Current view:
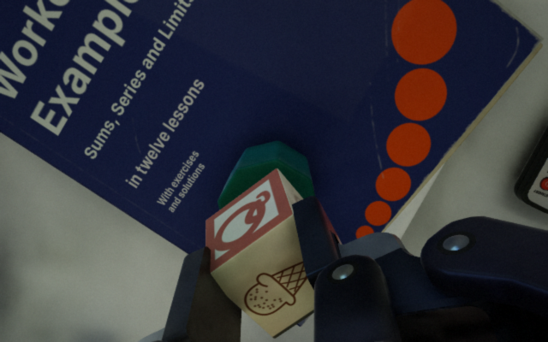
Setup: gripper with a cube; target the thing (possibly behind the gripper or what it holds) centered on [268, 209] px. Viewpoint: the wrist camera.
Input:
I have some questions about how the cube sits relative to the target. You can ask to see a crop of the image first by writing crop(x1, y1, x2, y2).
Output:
crop(150, 110, 370, 330)
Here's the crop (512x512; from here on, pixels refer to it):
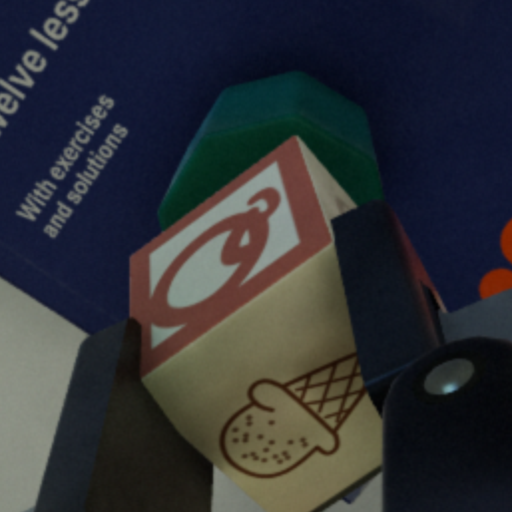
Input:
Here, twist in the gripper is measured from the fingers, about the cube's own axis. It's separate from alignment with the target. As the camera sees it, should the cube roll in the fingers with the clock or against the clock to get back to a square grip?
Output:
with the clock
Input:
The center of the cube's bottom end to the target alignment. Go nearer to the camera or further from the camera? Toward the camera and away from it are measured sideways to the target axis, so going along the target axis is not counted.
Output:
further
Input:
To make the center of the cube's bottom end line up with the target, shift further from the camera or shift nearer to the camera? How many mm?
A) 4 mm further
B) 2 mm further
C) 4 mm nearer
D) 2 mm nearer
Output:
A
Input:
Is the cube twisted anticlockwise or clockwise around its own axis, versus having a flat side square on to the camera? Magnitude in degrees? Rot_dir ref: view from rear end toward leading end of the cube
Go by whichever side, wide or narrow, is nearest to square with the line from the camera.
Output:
anticlockwise, 25°
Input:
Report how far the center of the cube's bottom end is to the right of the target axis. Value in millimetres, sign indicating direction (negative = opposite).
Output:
1
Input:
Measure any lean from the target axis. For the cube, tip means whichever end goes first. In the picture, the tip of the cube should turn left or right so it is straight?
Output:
right
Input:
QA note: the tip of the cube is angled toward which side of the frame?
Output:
Left
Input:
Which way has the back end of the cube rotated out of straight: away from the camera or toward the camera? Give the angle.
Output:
Away from the camera, 10°
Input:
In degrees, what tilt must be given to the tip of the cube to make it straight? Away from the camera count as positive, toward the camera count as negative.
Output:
+10°
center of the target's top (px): (275,231)
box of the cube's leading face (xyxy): [127, 131, 420, 389]
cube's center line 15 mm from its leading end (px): (293,330)
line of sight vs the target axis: 20°
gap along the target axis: 28 mm
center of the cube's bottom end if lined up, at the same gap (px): (269,296)
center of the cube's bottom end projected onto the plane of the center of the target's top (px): (282,206)
